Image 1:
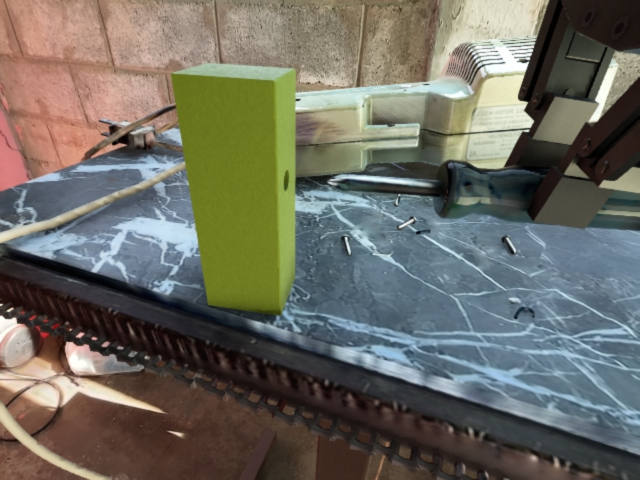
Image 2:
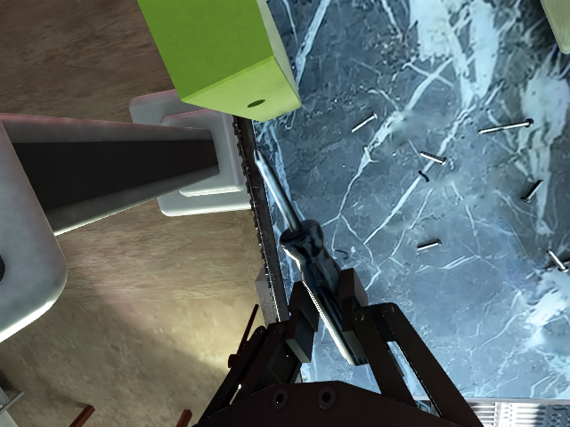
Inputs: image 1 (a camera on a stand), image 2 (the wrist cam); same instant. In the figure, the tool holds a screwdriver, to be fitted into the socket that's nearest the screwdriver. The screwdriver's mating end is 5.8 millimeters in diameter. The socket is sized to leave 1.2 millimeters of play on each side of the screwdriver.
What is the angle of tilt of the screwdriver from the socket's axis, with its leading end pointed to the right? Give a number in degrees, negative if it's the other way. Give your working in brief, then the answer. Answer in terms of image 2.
Leading end at x=254, y=148
50 mm back along its center line: x=306, y=246
If it were straight, that would be at x=293, y=251
The difference has a component of 13.6 px to the right
At about 2.11 px/mm, that's 13.6 / 2.11 = 6.4 mm
Its rear end leans asin(6.4 / 50) = 7° that way, so its leading end points to the left
Answer: -7
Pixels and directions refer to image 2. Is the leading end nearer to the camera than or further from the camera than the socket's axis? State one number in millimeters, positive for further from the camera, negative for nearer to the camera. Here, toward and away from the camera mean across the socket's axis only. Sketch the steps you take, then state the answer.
Image 2: leading end at x=254, y=148, socket at x=256, y=103
Image 1: leading end at x=327, y=181, socket at x=286, y=180
Let g be the gap along the axis, d the offset away from image 2's camera, and s the offset to the right in image 2
s ≈ -7.0 mm
In image 2 it looks 15.7 mm out along the axis: 0.98 g + 0.2 d + 0.01 s = 15.7
In image 1 it looks -1.4 mm across the axis (down is positive): 0.98 d - 0.18 s = -1.4
Solving: g = 16.6 mm, d = -2.7 mm
Answer: -2.7
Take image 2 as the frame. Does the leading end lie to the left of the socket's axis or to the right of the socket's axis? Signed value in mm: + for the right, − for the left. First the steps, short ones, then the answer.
Leading end at x=254, y=148, socket at x=256, y=103
Gap along the axis ≈ 16.6 mm
Pushed straight in, it lands at x=239, y=108
Its miss has a component of 17.1 px to the left
Scale that way ≈ 2.45 px/mm
Offset = 17.1 / 2.45 = 7.0 mm
Answer: -7.0
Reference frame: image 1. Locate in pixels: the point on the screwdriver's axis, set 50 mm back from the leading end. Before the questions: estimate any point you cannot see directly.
x=467, y=190
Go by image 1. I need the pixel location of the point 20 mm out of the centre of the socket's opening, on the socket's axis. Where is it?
x=338, y=186
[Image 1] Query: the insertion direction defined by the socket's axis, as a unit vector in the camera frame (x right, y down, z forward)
[-0.98, -0.12, 0.12]
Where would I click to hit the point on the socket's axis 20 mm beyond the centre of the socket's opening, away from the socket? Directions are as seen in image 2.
x=273, y=150
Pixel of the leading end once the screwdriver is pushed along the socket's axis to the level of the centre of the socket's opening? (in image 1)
x=282, y=176
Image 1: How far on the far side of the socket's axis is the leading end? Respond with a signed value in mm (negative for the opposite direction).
-7.3
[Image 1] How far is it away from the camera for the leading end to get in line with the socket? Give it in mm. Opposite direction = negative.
+7.3
